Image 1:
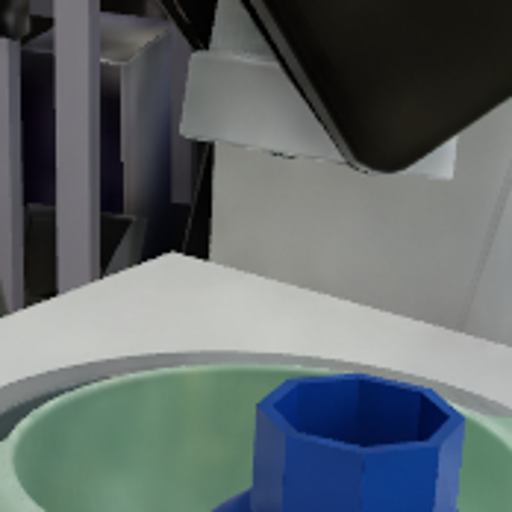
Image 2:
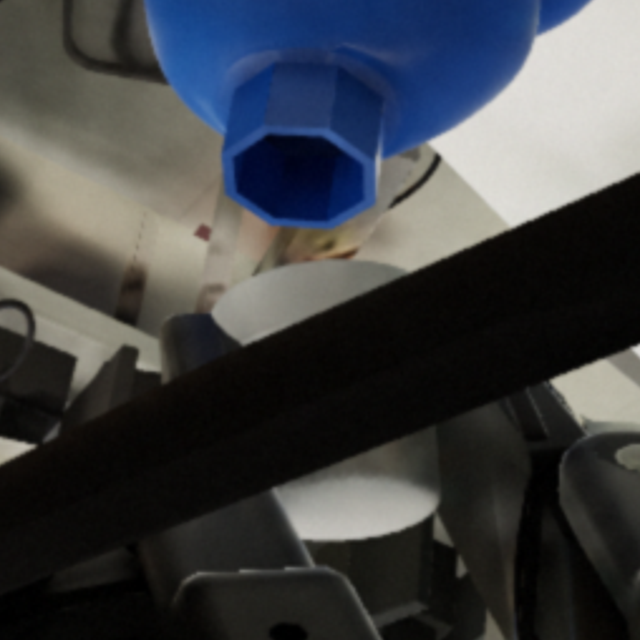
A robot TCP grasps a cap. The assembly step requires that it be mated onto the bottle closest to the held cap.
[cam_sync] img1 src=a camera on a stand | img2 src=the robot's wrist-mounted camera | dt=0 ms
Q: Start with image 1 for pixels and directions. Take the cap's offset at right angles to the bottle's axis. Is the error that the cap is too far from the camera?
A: Yes
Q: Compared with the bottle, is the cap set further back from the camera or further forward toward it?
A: Further back
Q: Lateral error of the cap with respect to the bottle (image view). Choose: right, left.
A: Left
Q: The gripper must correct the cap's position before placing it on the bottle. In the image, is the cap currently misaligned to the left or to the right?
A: To the left
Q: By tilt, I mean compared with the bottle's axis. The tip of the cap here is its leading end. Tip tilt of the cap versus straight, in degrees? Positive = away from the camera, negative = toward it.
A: -16°
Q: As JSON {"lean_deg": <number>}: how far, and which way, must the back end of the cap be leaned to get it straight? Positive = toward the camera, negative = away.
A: {"lean_deg": 16}
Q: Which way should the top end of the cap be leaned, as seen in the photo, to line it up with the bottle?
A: Left
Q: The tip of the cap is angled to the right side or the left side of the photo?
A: It is angled to the left side.
